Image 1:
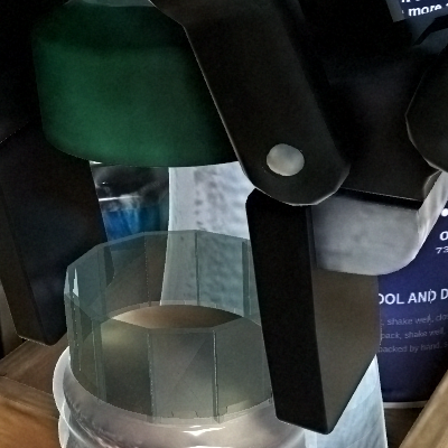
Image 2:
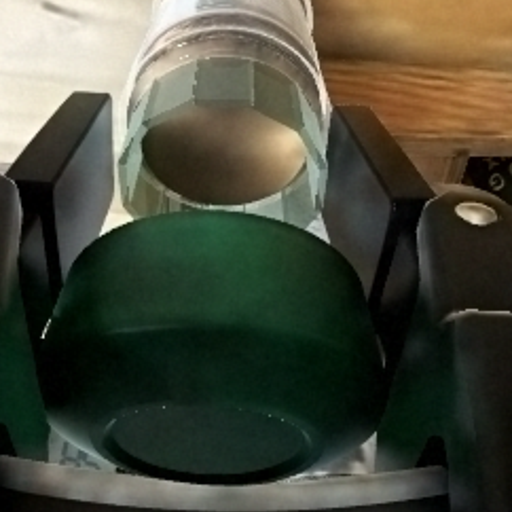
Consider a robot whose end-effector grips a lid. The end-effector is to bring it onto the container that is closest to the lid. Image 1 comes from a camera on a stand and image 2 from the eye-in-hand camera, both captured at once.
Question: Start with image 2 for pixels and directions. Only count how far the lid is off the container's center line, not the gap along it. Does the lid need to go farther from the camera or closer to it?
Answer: Closer to the camera, by 2.6 mm.
